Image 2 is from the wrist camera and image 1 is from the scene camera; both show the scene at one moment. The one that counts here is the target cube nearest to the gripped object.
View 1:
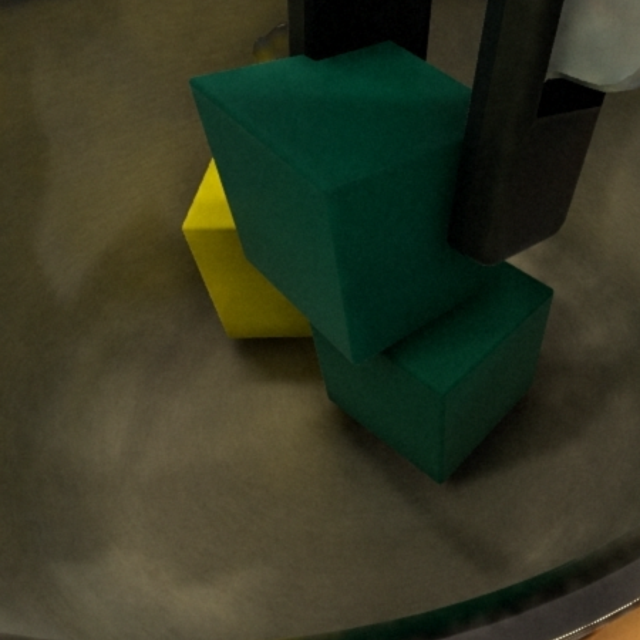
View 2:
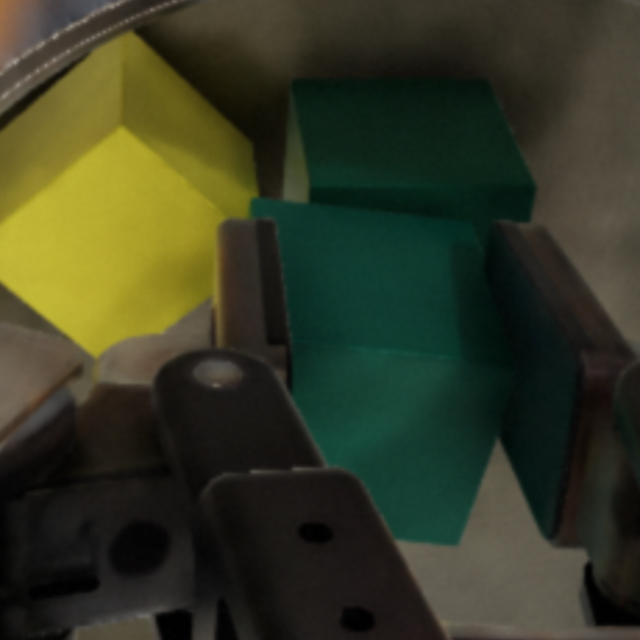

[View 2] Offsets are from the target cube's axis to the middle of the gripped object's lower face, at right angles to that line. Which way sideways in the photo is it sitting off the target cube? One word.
left

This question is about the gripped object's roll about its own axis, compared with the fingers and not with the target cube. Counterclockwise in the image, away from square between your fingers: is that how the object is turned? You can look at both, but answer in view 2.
No

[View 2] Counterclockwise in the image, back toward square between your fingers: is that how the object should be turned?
Yes

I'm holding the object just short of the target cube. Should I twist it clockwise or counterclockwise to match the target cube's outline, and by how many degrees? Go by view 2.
Counterclockwise, 7 degrees.
